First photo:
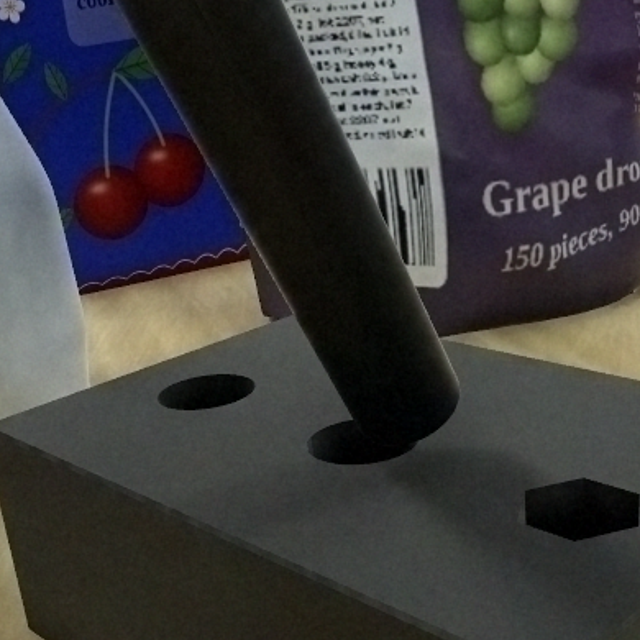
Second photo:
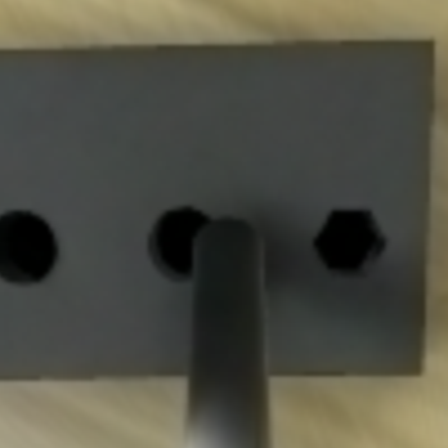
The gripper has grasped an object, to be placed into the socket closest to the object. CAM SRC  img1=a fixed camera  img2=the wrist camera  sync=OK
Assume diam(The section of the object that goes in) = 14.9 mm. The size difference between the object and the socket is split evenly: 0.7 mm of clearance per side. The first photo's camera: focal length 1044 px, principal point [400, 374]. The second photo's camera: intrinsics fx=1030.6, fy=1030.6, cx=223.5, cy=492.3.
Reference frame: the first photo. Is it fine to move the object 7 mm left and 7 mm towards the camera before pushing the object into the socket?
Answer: No. That move goes the wrong way. Swing the object's back end 18° right and 20° away from the camera, pivoting on its leading end. Move the object 7 mm left and 7 mm away from the camera. Then push it straight in.
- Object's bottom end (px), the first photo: [409, 406]
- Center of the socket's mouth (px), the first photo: [363, 440]
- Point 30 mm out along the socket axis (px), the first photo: [343, 236]
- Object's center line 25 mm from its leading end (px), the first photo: [337, 266]
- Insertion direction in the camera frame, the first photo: [0.08, 0.94, 0.35]
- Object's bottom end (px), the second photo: [227, 247]
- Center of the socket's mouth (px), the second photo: [184, 245]
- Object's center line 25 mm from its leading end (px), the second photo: [228, 310]
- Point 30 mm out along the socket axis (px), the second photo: [172, 252]
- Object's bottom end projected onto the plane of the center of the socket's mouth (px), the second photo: [229, 245]
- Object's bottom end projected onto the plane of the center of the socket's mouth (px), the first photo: [413, 456]
